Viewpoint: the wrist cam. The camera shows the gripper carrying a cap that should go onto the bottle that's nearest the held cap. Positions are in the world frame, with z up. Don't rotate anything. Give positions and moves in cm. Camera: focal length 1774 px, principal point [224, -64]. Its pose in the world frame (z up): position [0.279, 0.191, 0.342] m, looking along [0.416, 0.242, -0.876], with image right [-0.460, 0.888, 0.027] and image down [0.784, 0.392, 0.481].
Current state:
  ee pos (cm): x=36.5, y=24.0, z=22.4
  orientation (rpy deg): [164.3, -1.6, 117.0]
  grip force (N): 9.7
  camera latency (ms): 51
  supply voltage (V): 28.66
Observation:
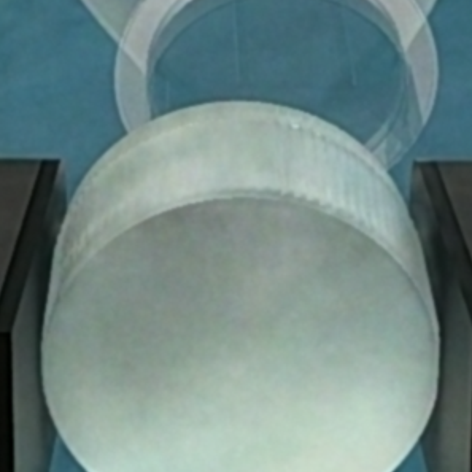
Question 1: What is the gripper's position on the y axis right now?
24.0 cm
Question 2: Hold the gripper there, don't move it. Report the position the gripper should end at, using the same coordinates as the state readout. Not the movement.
x=36.5, y=24.0, z=22.4
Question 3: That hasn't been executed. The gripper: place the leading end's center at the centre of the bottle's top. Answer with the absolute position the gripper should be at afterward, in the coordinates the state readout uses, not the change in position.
x=36.0, y=24.3, z=21.8
